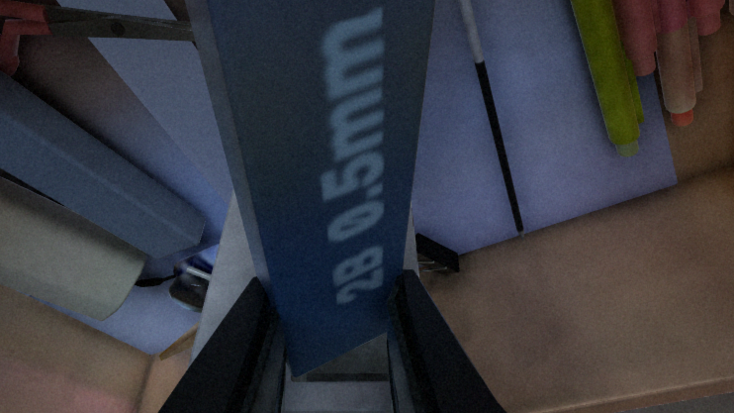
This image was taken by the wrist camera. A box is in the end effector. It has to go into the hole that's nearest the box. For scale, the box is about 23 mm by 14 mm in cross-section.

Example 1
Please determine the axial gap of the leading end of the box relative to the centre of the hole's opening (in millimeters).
14 mm

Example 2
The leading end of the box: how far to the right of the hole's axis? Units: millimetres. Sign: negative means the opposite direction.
-2

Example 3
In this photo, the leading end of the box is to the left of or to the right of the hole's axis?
left

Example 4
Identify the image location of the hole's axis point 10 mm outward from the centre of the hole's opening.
(343, 328)

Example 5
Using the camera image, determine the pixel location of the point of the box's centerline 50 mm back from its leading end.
(319, 141)

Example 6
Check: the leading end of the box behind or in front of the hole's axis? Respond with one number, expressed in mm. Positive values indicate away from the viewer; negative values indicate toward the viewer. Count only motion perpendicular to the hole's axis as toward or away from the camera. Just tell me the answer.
-1

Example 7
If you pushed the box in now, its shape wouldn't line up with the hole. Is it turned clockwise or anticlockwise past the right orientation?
It's turned anticlockwise past it.

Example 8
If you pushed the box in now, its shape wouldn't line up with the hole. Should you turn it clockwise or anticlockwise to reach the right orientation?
Turn it clockwise.

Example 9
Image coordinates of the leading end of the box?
(332, 324)

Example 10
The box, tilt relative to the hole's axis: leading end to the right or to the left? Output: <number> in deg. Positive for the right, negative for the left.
0

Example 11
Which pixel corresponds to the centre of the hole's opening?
(344, 349)

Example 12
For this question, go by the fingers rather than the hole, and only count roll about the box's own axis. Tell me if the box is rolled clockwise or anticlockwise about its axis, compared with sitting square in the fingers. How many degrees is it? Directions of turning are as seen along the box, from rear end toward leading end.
anticlockwise, 27°

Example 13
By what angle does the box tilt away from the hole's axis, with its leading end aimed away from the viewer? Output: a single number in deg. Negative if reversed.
0

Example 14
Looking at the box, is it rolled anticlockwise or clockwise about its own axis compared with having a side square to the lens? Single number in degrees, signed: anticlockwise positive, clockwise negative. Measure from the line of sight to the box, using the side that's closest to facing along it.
22

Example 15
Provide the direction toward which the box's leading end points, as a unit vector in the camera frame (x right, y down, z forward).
[-0.01, 0.71, 0.71]

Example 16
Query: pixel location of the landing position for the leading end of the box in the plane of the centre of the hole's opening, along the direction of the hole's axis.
(334, 354)
